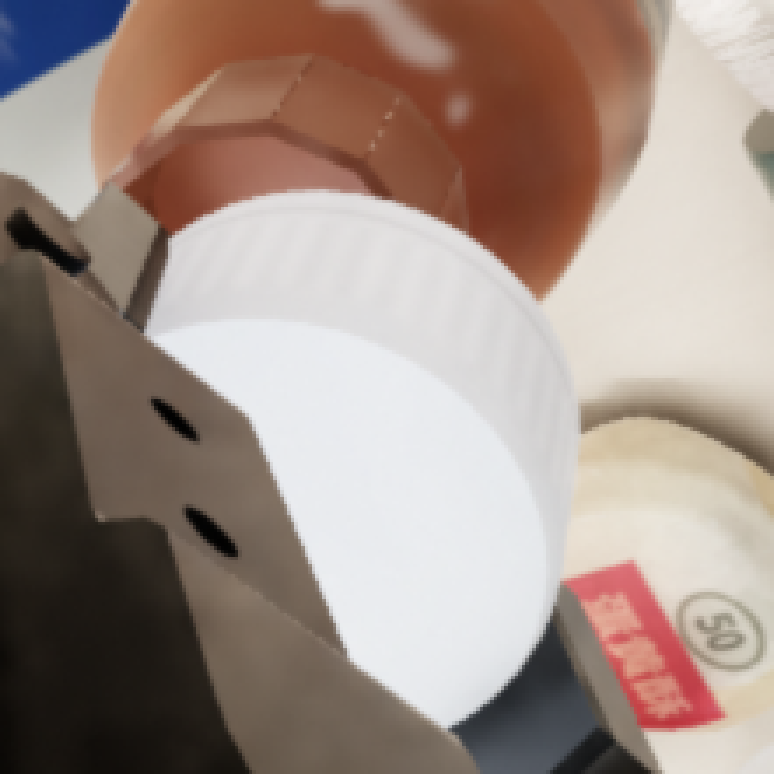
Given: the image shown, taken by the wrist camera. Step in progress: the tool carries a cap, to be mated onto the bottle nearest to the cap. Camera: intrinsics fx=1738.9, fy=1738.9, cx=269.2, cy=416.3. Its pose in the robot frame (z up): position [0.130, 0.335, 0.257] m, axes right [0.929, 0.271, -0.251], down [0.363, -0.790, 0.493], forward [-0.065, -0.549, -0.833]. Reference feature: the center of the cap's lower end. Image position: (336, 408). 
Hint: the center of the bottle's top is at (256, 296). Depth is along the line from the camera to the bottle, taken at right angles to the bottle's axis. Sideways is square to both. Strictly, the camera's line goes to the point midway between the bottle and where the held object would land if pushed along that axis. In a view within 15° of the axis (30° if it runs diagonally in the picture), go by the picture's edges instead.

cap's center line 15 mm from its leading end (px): (299, 509)
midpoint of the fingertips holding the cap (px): (259, 498)
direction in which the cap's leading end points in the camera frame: [0.21, -0.49, 0.84]
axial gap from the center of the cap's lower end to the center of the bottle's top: 15 mm
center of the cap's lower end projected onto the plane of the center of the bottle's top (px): (375, 321)

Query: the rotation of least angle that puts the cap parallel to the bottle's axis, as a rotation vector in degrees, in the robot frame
[1, -2, 0]

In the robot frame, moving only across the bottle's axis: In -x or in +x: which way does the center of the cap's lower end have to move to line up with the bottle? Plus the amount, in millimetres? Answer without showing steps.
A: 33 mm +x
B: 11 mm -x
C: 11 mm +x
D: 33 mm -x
B

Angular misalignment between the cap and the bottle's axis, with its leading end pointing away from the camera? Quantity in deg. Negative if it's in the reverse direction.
1

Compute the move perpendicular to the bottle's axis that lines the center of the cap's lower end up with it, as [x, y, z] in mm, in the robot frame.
[-10.6, -1.9, 0.0]

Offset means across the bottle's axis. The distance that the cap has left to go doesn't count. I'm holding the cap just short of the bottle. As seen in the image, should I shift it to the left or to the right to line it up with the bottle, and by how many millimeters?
To the left, 10 mm

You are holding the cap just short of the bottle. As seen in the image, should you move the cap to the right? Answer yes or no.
No
